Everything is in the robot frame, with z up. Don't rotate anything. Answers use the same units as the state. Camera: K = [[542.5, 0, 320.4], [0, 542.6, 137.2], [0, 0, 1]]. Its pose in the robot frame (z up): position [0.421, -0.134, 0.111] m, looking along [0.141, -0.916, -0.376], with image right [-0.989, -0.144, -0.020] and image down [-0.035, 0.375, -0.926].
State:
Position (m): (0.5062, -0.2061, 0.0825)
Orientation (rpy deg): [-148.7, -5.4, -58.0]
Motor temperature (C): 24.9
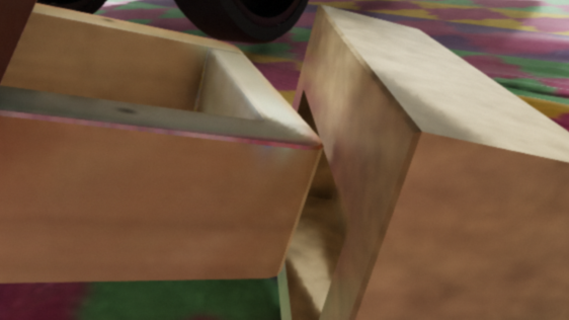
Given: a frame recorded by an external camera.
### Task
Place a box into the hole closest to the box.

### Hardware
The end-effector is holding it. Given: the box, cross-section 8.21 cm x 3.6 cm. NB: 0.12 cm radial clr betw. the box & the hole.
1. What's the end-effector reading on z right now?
0.0825 m
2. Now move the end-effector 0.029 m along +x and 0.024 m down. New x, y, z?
(0.5352, -0.2061, 0.0585)
